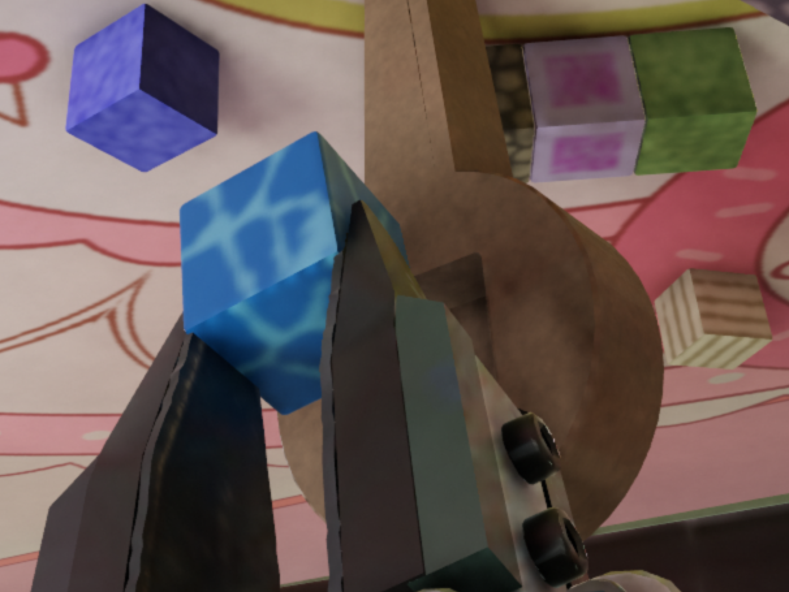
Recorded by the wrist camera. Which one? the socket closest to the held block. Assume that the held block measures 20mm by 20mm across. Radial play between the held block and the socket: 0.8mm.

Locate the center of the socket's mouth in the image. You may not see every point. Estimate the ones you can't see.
(421, 348)
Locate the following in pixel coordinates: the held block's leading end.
(344, 318)
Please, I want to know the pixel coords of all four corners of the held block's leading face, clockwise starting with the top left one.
(268, 292), (401, 223), (431, 348), (283, 420)
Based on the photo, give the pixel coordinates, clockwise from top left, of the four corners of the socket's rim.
(353, 299), (480, 250), (499, 405), (361, 447)
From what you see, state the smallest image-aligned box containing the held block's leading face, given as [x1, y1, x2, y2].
[268, 223, 431, 420]
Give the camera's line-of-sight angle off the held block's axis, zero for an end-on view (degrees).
46°
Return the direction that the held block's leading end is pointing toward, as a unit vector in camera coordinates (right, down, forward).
[0.53, 0.61, 0.59]
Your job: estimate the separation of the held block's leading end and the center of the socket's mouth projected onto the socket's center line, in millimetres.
19 mm
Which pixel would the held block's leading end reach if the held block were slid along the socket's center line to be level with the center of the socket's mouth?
(433, 362)
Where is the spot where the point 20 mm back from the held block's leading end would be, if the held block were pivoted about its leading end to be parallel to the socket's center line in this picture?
(230, 261)
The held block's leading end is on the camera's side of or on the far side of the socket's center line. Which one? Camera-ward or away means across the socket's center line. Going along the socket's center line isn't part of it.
camera's side
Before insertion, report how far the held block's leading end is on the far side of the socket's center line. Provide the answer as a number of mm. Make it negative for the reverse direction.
-3
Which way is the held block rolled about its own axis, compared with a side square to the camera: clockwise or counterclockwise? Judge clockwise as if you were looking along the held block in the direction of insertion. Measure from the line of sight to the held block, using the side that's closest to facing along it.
clockwise
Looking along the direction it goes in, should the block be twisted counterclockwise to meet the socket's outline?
No.
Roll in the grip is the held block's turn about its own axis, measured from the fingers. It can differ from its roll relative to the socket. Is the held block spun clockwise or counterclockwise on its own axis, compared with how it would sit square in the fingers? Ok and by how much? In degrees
clockwise, 1°
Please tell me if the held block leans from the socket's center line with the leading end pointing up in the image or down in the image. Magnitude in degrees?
down, 13°
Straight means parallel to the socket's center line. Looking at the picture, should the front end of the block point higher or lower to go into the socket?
higher
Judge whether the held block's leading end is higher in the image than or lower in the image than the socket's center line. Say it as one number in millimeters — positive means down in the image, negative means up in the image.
1
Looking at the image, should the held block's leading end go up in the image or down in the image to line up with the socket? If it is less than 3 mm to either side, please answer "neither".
neither
